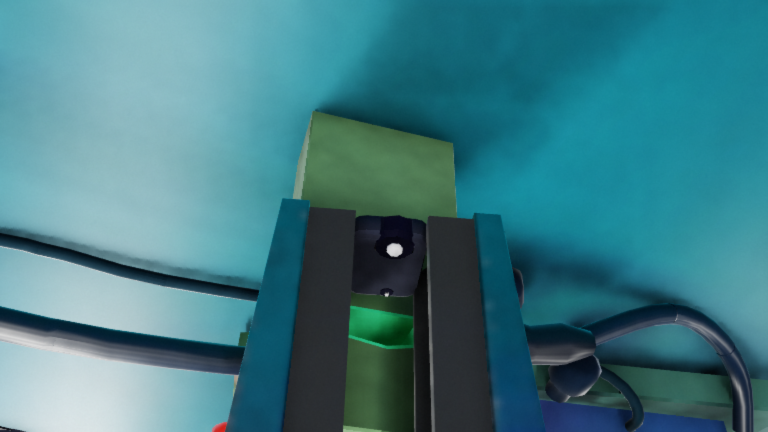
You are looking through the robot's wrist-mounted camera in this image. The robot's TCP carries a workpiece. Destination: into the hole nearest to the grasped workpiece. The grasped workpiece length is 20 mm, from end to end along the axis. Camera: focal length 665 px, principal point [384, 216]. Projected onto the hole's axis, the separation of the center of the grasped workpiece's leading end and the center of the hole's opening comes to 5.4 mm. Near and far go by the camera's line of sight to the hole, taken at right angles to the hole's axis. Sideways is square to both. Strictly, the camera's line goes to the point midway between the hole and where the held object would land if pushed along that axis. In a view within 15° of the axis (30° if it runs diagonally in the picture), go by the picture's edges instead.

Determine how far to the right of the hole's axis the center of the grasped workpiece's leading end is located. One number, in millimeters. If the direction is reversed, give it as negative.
-4
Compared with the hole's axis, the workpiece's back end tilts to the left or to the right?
left
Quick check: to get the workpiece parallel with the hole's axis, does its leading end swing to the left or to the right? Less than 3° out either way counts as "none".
left
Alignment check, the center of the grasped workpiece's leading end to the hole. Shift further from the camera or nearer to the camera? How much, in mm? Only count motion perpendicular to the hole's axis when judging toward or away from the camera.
4 mm nearer
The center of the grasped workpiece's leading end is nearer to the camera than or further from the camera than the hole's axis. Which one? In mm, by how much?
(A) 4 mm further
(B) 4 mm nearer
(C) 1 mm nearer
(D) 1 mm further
A
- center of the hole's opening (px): [380, 329]
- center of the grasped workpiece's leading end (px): [380, 289]
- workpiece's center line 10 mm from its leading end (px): [386, 257]
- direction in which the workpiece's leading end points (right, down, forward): [-0.10, 0.63, 0.77]
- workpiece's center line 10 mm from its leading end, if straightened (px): [396, 259]
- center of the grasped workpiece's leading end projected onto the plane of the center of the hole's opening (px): [372, 303]
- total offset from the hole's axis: 5 mm
